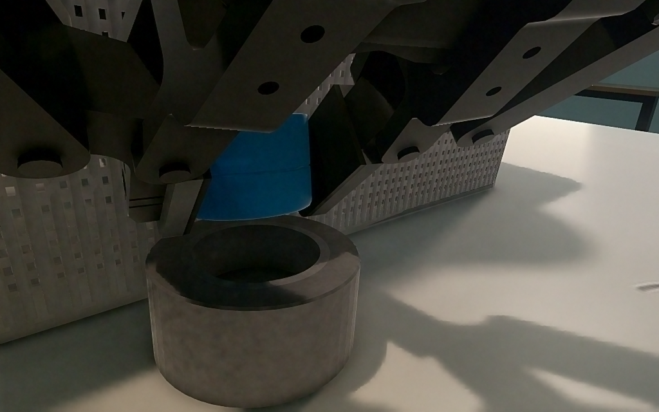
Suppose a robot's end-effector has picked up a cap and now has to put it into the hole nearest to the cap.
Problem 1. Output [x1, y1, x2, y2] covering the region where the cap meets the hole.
[110, 110, 350, 350]
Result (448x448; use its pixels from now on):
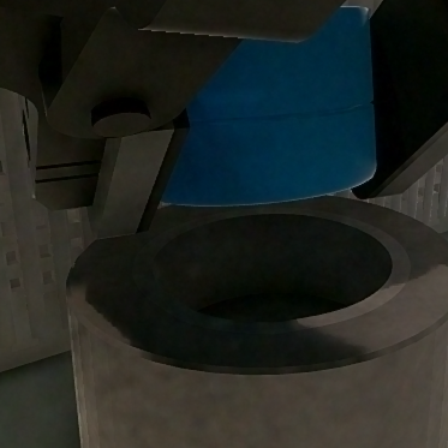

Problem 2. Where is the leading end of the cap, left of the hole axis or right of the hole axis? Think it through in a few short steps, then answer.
Leading end at (265, 185), hole at (275, 260)
Gap along the axis ≈ 10.5 mm
Pushed straight in, it lands at (266, 251)
Its miss has a component of 9.1 px left
Scale that way ≈ 6.86 px/mm
Offset = 9.1 / 6.86 = 1.3 mm
Answer: left

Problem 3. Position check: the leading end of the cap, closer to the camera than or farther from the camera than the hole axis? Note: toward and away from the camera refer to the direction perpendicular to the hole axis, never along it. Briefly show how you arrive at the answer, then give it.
Leading end at (265, 185), hole at (275, 260)
Gap along the axis ≈ 10.5 mm
Pushed straight in, it lands at (266, 251)
Its miss has a component of 9.5 px farther from the camera
Scale that way ≈ 2.94 px/mm
Offset = 9.5 / 2.94 = 3.2 mm
Answer: farther

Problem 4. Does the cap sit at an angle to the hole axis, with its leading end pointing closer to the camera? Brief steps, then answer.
If it were straight, the cap would be seen about 69° from end-on
It's seen about 81° from end-on
Its rear end leans 81 - 69 = 12° farther from the camera, so its leading end points closer to the camera
Answer: yes

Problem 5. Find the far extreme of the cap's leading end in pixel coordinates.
(268, 169)

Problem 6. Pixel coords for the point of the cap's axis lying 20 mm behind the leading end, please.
(252, 46)

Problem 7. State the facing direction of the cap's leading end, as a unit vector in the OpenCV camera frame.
[0.06, 0.98, 0.17]

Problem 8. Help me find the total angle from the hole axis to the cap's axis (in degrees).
13°
